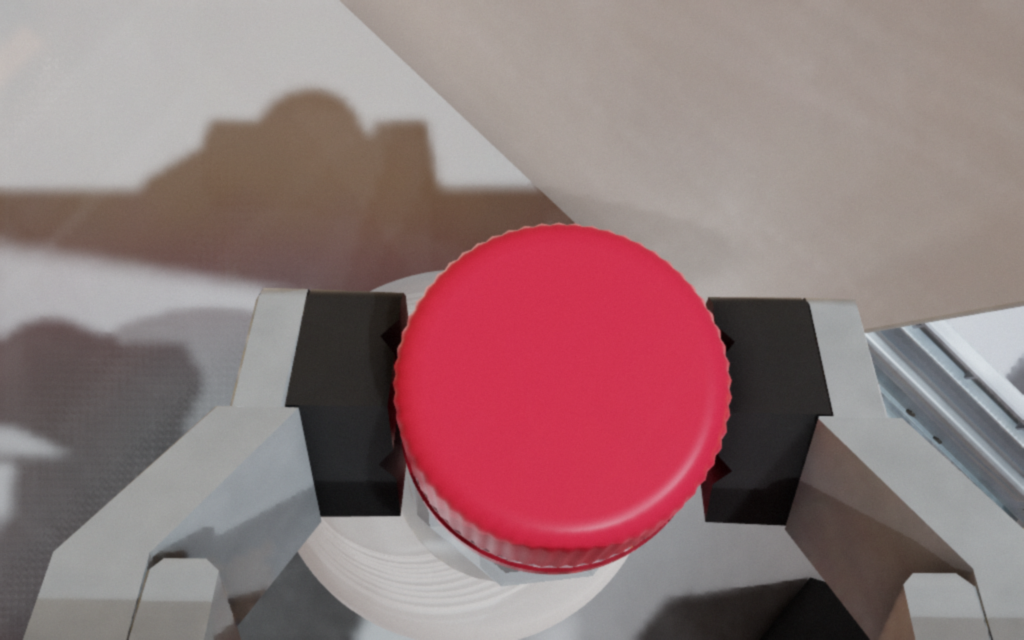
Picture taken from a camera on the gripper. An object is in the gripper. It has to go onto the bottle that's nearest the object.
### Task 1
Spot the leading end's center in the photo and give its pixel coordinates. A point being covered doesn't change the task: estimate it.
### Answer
[551, 422]

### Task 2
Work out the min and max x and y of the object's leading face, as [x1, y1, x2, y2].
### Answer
[402, 281, 699, 574]

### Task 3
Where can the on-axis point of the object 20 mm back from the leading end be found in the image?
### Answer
[563, 380]

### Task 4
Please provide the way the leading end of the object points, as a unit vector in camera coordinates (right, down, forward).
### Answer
[-0.02, 0.27, 0.96]

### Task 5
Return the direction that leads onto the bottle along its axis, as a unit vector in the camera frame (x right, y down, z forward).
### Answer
[-0.15, 0.09, 0.98]

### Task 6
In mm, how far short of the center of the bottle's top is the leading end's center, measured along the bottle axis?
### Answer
Unclear when looking along the axis: about 0 to 10 mm. A side view would help.

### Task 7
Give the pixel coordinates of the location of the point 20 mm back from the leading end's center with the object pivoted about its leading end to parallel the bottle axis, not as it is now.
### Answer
[593, 422]

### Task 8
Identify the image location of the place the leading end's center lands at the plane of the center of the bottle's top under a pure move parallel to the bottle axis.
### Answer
[543, 423]

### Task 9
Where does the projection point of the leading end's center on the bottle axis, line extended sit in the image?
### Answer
[544, 470]

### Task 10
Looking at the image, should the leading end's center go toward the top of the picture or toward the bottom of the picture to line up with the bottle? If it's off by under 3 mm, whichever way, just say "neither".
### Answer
Down

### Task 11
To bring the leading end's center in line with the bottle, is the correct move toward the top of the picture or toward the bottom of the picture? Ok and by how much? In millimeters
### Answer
Down, 4.9 mm

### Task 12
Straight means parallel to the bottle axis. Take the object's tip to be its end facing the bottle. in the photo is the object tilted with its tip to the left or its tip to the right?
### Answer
right

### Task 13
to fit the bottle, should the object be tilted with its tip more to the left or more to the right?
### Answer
left

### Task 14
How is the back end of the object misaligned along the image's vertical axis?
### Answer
Tilted up

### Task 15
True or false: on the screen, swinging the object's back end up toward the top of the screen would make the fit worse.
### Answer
True

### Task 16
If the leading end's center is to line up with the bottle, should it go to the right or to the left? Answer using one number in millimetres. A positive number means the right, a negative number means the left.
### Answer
-0.8

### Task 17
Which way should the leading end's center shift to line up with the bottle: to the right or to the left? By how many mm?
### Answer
Left, 0.8 mm
